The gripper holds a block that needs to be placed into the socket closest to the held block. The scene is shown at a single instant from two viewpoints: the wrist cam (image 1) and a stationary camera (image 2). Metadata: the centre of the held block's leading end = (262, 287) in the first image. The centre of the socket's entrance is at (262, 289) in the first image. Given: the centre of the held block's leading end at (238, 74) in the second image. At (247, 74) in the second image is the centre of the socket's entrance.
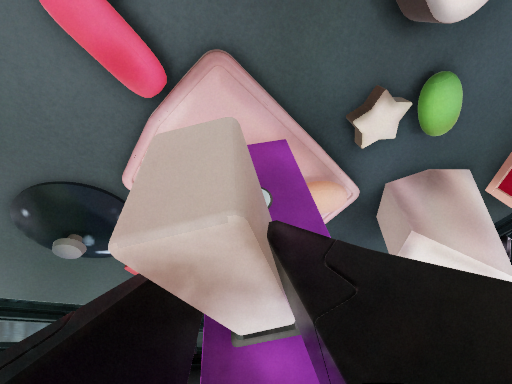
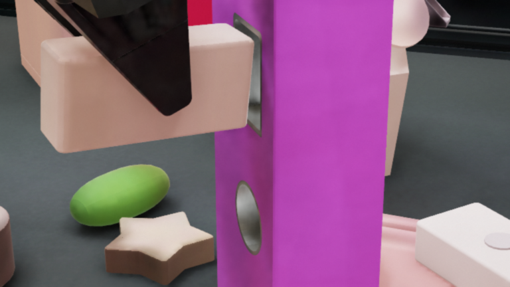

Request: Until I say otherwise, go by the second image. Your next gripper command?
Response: Tilt the block's tail end 10 degrees to the far side, pivoting on its leading end. Then slide it straight in.
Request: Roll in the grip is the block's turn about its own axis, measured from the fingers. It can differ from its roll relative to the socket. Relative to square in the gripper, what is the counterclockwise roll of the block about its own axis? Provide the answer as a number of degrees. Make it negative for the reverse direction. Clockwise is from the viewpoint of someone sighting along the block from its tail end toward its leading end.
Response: -3
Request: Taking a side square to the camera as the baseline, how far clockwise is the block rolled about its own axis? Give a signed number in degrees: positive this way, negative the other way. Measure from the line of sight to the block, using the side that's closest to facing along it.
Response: +23
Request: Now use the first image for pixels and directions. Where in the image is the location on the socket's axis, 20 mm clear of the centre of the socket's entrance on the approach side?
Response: (258, 266)
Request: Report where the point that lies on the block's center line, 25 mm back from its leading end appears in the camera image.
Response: (246, 262)
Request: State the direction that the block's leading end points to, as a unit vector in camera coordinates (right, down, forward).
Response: [0.24, 0.66, 0.71]
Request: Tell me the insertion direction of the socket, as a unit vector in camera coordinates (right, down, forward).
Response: [0.11, 0.75, 0.66]
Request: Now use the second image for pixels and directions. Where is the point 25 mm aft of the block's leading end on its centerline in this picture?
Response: (175, 81)
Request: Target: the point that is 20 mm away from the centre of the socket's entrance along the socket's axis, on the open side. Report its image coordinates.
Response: (194, 81)
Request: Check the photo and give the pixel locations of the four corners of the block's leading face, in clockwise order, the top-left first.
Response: (227, 20), (257, 39), (249, 128), (220, 105)
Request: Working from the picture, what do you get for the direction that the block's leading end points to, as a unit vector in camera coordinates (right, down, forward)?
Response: [0.87, -0.13, 0.47]
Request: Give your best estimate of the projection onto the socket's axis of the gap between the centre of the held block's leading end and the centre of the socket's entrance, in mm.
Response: 3.3
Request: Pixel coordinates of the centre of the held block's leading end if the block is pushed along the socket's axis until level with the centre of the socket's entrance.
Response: (247, 72)
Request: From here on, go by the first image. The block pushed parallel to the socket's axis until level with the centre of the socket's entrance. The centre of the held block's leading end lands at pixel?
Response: (262, 290)
